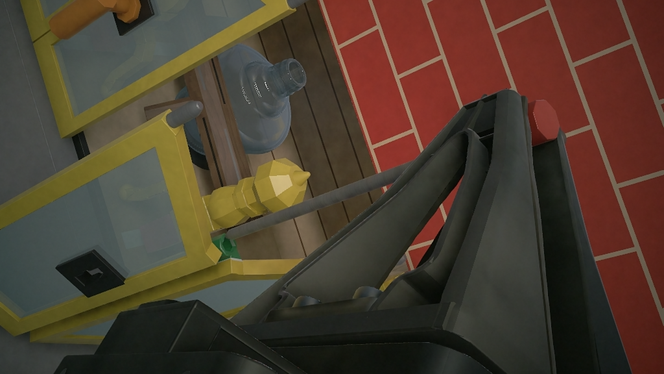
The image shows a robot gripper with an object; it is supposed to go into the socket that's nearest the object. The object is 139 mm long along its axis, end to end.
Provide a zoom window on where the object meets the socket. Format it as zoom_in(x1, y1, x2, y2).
zoom_in(190, 170, 310, 290)
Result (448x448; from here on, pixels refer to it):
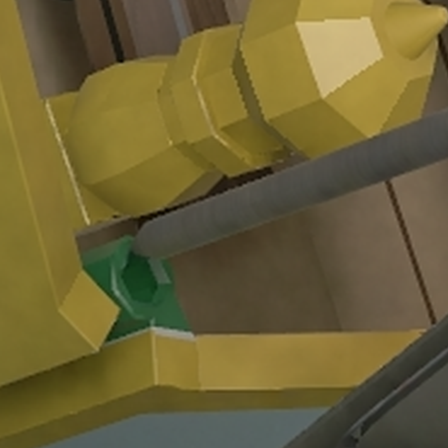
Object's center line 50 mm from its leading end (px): [432, 139]
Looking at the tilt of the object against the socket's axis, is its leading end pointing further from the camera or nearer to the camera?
Further
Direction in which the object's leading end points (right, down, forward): [-0.62, 0.24, 0.75]
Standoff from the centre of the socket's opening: 2 mm
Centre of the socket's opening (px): [144, 278]
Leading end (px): [136, 246]
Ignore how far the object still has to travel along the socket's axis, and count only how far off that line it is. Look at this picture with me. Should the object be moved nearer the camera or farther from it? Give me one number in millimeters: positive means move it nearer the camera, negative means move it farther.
-2 mm
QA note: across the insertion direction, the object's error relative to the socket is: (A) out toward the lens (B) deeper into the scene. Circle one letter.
A
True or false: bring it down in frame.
True
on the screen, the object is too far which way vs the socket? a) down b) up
b
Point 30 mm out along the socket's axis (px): [370, 196]
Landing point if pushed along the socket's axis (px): [123, 251]
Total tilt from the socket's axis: 16°
